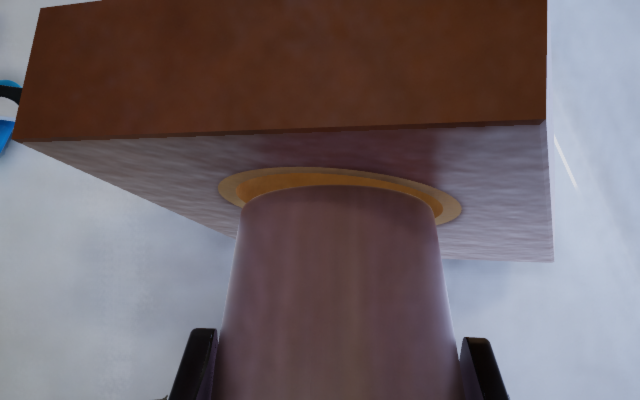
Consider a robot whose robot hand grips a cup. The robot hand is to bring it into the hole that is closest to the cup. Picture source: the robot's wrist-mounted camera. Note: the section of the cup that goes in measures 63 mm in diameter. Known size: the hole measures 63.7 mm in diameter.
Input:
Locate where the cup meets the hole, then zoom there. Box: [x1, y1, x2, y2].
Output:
[120, 10, 510, 400]
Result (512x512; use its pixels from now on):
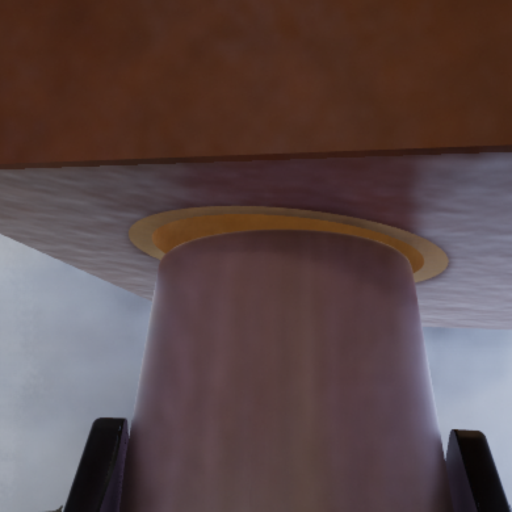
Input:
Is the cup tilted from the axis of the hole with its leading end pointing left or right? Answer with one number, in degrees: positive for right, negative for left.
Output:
-5
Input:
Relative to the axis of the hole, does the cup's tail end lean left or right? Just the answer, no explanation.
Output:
right
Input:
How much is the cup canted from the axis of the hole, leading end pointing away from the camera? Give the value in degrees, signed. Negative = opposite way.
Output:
1
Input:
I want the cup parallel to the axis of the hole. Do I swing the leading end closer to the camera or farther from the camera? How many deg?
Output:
1 deg closer
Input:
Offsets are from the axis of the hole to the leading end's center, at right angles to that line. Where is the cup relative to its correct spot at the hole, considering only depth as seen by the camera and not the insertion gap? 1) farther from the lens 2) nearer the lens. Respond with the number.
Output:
2
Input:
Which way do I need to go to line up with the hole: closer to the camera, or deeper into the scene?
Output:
Deeper into the scene.
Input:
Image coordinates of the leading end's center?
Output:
(284, 262)
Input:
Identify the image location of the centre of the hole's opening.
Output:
(287, 254)
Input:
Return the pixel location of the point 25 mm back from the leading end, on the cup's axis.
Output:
(284, 372)
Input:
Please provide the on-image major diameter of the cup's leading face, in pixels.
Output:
249
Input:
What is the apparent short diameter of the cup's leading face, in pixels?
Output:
64
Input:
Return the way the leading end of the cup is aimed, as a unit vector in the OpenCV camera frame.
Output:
[0.01, -0.96, 0.27]
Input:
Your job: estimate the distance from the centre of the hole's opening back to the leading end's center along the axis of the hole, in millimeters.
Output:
3
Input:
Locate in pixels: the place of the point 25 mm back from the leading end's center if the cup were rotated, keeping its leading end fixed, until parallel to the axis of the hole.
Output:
(274, 372)
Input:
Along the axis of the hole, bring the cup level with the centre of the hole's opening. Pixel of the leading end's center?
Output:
(286, 248)
